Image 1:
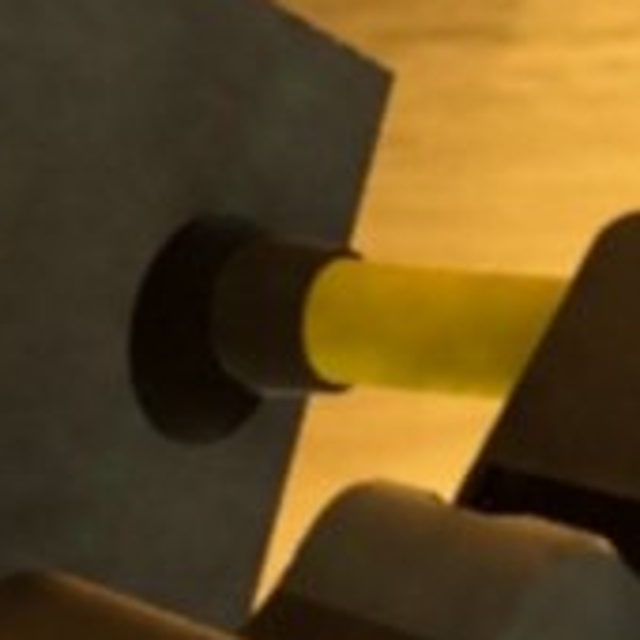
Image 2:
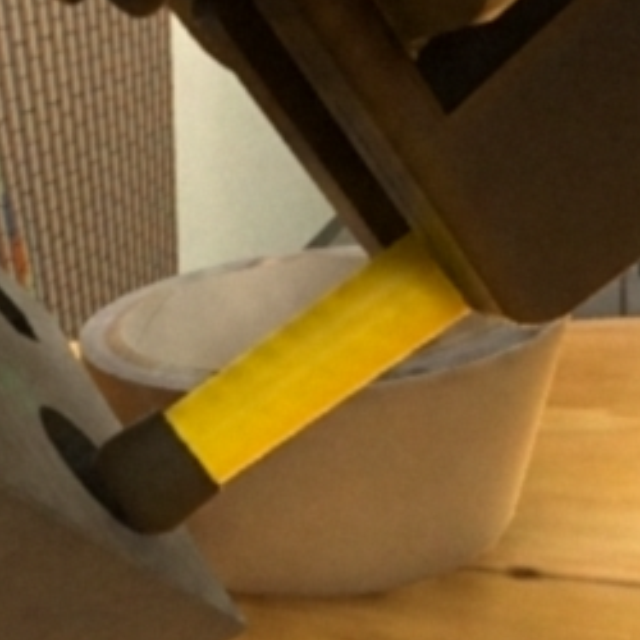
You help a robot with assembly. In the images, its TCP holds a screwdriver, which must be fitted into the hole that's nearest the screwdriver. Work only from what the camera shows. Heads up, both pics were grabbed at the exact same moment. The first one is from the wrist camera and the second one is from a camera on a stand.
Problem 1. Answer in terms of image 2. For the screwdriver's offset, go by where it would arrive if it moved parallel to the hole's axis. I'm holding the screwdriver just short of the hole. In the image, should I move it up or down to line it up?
up
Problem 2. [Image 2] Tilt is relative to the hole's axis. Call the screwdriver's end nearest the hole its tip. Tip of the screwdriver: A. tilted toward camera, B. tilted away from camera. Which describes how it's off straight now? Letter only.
A
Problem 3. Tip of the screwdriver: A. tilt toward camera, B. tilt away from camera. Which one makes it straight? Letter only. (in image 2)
B
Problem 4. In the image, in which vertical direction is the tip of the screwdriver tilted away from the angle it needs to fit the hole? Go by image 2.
Up
